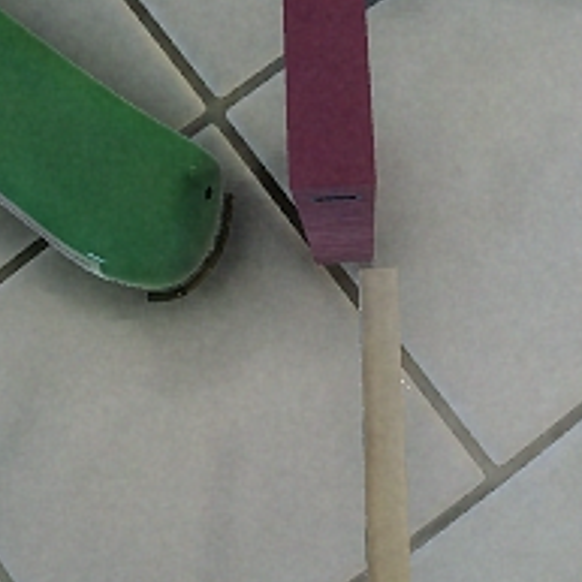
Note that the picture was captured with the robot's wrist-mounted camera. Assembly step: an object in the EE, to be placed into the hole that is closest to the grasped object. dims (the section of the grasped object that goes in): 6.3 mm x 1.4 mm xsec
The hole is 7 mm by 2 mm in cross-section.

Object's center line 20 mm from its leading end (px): (381, 387)
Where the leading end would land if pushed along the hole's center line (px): (373, 197)
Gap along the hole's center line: 12 mm
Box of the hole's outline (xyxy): [314, 195, 356, 200]
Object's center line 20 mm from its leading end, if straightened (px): (383, 392)
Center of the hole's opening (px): (335, 198)
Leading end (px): (377, 269)
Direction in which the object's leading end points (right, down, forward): [-0.02, -0.90, 0.44]
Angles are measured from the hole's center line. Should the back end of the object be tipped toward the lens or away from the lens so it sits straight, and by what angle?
Away from the lens, 16°
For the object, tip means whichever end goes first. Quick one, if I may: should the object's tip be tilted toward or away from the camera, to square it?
Toward
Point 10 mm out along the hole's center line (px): (338, 258)
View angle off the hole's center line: 77°
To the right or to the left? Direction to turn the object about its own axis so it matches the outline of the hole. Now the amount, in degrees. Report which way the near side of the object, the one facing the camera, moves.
Hard to tell from this view: probably between 18° left and 18° right. I'd look again from closer, or from another side.
